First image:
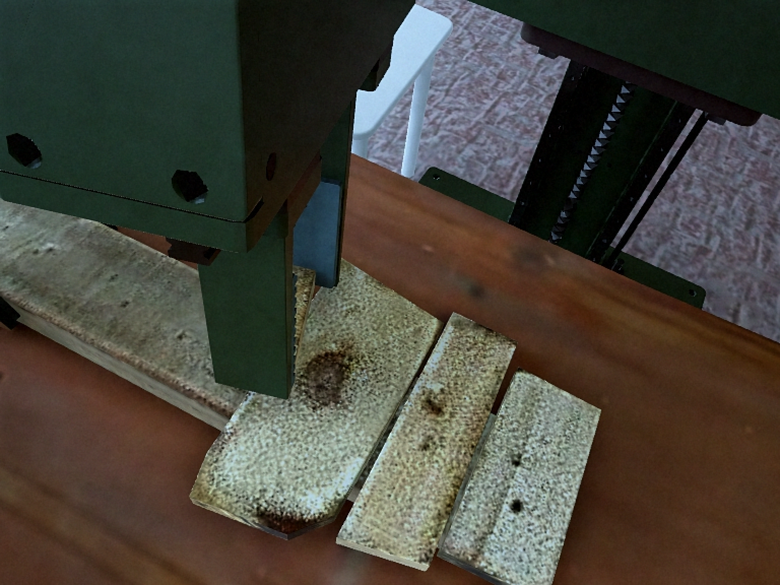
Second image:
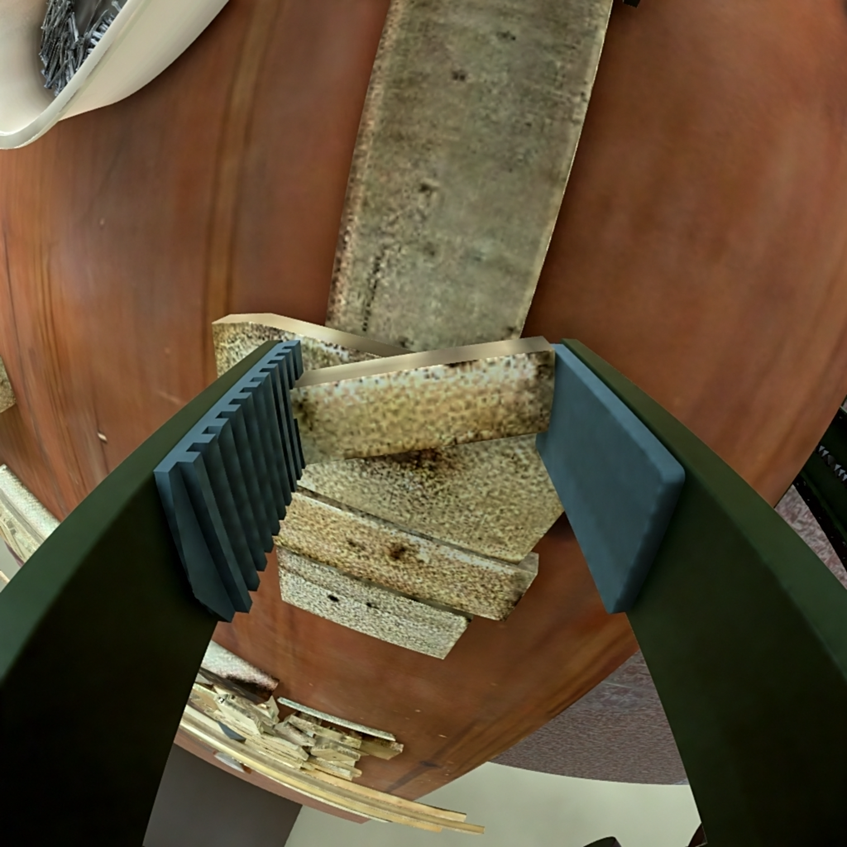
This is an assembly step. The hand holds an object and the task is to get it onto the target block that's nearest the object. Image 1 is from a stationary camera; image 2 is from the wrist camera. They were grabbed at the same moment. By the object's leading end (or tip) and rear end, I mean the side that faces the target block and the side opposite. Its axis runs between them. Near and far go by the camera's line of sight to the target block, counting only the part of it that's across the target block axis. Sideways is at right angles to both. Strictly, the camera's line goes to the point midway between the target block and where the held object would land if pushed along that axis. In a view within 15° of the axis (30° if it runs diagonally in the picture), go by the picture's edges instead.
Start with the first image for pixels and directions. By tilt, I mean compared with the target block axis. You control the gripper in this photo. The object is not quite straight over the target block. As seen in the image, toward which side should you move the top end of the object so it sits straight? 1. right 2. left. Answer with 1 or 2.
2
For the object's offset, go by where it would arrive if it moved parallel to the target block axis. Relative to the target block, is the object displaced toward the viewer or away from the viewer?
Away from the viewer
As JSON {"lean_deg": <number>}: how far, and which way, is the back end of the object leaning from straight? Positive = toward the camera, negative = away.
{"lean_deg": -14}
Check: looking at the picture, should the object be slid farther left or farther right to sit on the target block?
Farther right
